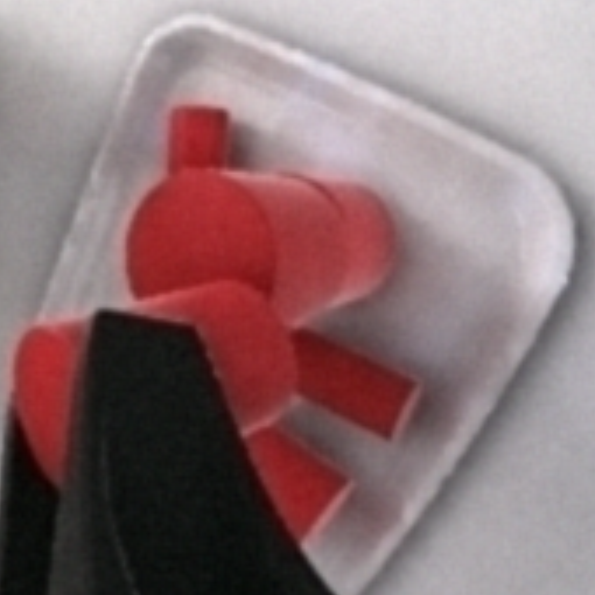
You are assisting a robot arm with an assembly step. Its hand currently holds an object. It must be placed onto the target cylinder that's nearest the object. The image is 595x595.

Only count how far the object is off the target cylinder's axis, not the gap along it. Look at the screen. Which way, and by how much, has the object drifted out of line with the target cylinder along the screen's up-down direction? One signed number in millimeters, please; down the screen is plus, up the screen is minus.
+24.3 mm
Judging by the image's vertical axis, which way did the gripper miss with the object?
Down
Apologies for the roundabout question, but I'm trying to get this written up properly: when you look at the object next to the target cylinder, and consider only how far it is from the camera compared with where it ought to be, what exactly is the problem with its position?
It's too close to the camera
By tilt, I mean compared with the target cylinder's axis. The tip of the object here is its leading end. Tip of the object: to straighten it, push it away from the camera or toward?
Away
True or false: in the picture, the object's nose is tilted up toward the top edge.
True
